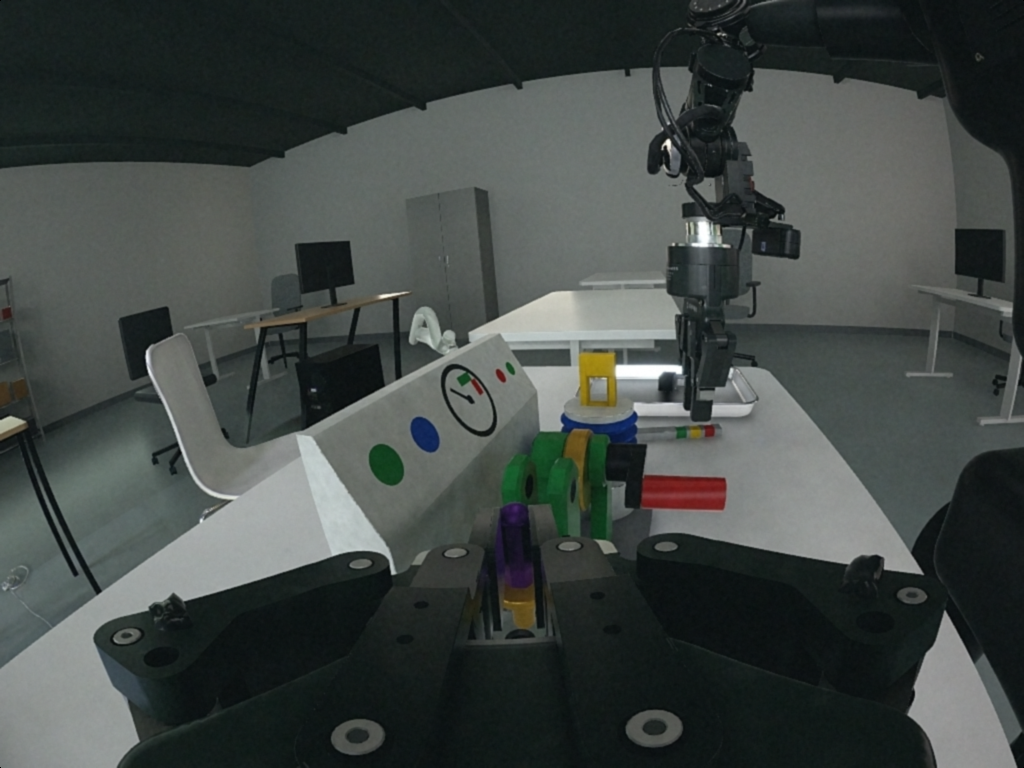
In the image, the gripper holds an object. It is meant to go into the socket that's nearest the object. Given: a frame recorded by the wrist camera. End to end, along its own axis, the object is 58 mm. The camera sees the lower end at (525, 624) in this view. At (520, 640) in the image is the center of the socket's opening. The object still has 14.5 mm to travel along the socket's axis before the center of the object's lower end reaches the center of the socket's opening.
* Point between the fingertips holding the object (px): (516, 537)
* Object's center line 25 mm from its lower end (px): (520, 581)
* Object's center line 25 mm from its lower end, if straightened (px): (519, 576)
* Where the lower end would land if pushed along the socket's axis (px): (527, 648)
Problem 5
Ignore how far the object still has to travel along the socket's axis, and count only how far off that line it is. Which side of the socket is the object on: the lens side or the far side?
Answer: the lens side
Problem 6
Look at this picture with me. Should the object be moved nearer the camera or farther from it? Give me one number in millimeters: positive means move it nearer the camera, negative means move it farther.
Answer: -4.7 mm
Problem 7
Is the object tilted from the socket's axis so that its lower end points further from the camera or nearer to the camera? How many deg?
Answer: 6° further
